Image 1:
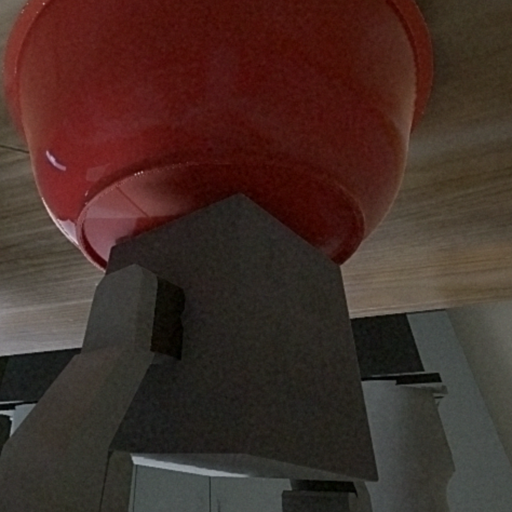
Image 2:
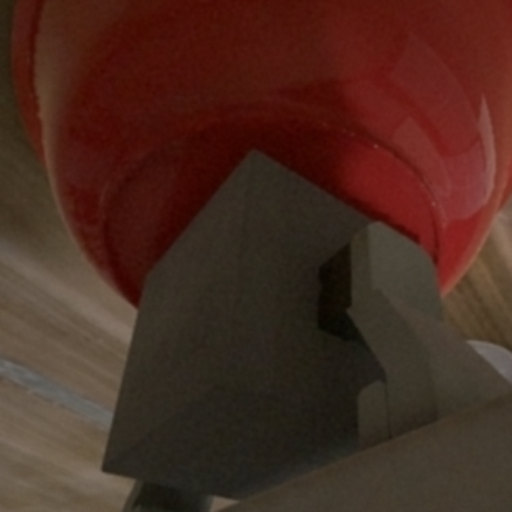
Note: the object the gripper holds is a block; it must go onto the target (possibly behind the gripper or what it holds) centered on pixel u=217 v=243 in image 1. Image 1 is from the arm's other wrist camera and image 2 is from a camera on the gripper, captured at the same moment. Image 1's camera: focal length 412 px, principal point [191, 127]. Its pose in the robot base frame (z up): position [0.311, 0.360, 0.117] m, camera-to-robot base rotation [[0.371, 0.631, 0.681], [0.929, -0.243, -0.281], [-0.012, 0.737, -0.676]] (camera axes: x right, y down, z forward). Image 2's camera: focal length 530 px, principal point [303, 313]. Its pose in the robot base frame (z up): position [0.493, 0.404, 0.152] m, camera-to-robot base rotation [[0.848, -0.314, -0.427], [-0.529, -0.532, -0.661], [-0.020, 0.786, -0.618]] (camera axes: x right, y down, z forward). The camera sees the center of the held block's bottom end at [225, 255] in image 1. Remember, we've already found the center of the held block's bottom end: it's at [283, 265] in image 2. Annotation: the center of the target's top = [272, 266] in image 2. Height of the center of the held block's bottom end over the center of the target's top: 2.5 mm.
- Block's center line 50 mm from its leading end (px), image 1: [222, 449]
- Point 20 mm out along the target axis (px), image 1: [220, 307]
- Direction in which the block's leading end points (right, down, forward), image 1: [0.07, -0.73, 0.68]
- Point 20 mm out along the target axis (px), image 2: [268, 325]
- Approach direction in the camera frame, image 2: [0.02, -0.79, 0.62]
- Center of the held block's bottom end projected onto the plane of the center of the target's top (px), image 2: [283, 258]
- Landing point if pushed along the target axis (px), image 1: [224, 248]

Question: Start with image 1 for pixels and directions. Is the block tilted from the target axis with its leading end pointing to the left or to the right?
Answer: Right

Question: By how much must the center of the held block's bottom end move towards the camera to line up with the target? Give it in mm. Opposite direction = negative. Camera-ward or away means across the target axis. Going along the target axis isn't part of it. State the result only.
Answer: 4

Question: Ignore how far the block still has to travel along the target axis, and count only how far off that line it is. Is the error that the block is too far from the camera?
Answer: Yes

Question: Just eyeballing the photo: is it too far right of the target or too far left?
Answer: It's too far right.

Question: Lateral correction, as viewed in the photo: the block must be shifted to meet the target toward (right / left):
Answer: Left

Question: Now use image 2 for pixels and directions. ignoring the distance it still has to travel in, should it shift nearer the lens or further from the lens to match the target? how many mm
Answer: further from the lens, 3 mm

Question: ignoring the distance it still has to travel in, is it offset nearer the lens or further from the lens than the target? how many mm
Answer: nearer the lens, 3 mm
